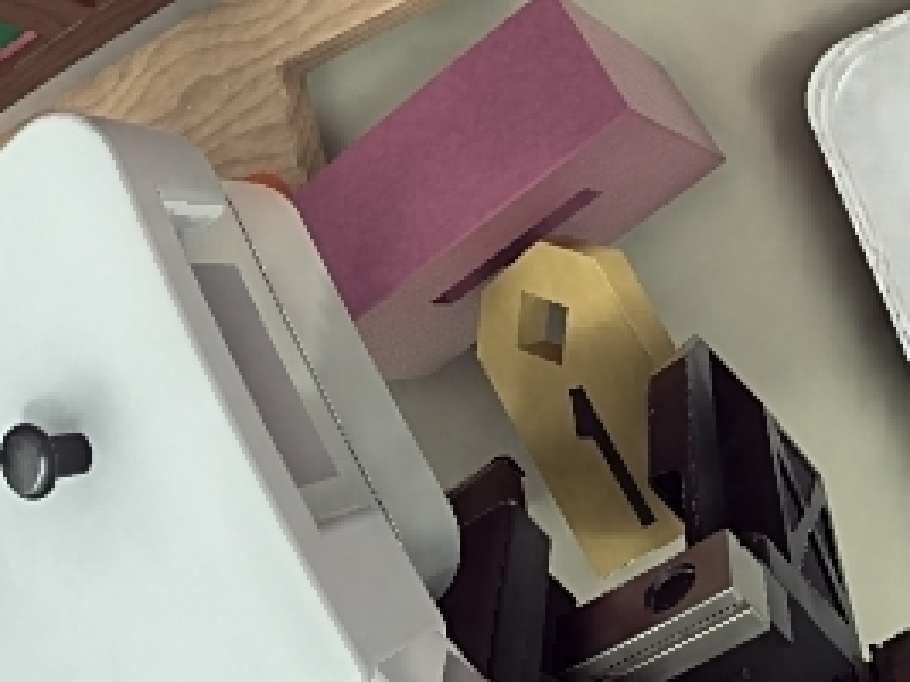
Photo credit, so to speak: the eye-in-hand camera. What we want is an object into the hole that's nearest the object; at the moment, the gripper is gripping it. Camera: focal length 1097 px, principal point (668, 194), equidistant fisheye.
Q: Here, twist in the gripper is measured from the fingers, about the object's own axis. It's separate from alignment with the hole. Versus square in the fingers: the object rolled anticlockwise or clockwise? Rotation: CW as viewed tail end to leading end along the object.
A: Anticlockwise
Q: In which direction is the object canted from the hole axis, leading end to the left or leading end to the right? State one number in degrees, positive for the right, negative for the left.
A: 3
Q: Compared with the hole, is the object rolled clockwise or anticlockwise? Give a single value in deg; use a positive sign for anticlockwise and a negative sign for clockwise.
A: 21
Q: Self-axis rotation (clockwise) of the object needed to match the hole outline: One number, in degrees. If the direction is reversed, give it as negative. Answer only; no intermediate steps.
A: 21
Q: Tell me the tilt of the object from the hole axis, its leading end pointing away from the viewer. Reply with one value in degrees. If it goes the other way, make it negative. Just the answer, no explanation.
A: 0
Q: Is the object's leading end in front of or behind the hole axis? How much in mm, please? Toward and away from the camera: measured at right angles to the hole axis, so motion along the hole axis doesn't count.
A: Unclear from this view: somewhere between 5.0 mm in front and 5.0 mm behind. A closer look or another angle would help.
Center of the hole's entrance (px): (514, 249)
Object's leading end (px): (523, 262)
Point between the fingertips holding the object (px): (603, 423)
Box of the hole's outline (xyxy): [427, 187, 603, 305]
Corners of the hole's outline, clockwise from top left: (427, 304), (584, 187), (603, 192), (451, 305)
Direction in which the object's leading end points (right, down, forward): [-0.49, -0.84, 0.25]
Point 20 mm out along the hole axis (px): (570, 341)
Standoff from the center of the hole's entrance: 2.9 mm
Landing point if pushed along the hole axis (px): (515, 249)
